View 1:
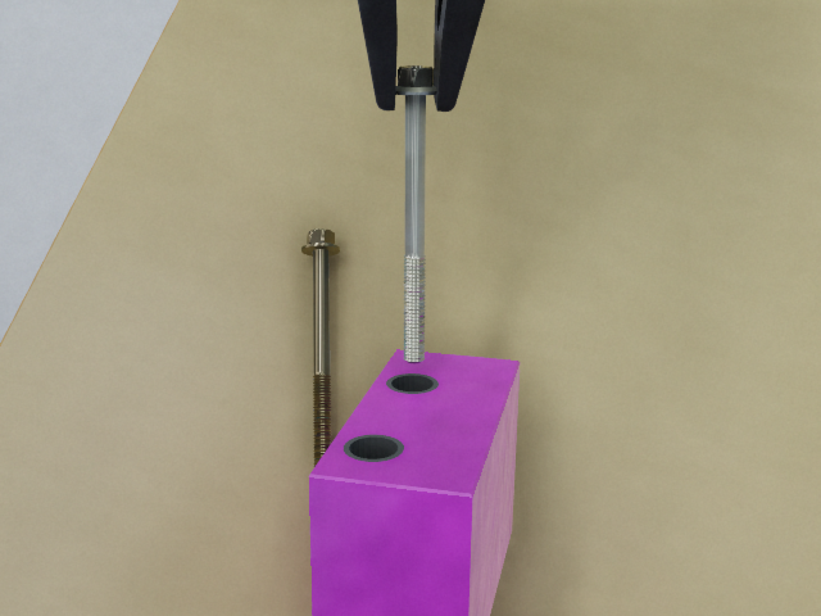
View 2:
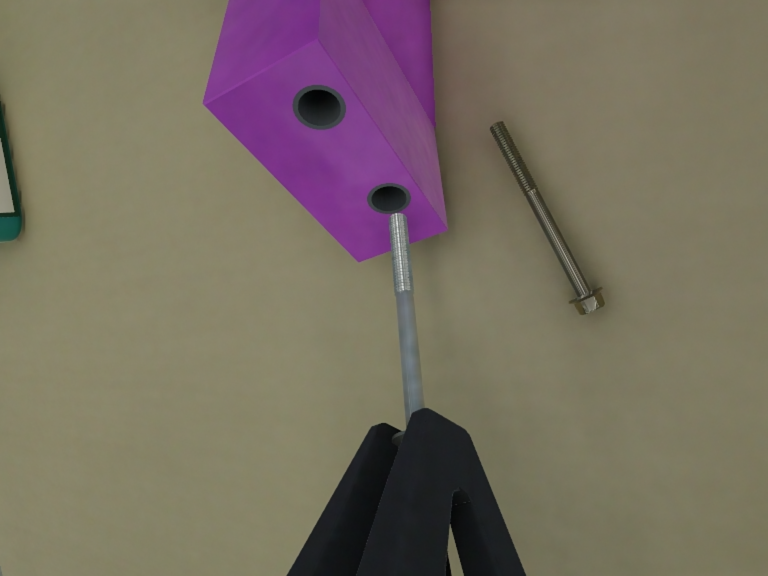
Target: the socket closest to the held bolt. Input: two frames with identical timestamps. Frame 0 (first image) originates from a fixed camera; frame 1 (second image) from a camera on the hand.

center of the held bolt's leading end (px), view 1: (414, 361)
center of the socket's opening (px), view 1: (412, 383)
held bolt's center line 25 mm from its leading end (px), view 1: (414, 252)
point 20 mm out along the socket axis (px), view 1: (413, 297)
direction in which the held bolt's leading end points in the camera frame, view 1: [0.00, 0.96, 0.30]
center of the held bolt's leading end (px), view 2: (397, 217)
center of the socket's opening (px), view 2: (389, 199)
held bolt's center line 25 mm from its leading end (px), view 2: (404, 297)
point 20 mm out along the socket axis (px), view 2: (392, 259)
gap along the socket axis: 4 mm
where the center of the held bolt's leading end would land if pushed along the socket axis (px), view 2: (396, 206)
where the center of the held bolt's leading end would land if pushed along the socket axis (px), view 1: (413, 377)
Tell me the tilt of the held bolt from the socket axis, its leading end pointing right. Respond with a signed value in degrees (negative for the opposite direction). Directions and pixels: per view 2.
-1
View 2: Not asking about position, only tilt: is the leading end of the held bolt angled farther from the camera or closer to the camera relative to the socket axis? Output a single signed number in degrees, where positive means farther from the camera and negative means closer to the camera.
-1
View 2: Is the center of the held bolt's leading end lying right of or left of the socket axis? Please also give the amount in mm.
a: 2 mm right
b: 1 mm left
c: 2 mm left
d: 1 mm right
a
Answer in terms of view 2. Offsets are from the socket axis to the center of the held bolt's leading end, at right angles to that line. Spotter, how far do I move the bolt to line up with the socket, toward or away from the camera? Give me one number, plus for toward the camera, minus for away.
+3 mm
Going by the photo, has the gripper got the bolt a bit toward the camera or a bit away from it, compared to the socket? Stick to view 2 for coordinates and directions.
A bit away from the camera, 3 mm.
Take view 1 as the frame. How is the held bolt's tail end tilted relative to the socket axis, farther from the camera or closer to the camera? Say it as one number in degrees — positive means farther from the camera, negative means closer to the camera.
1
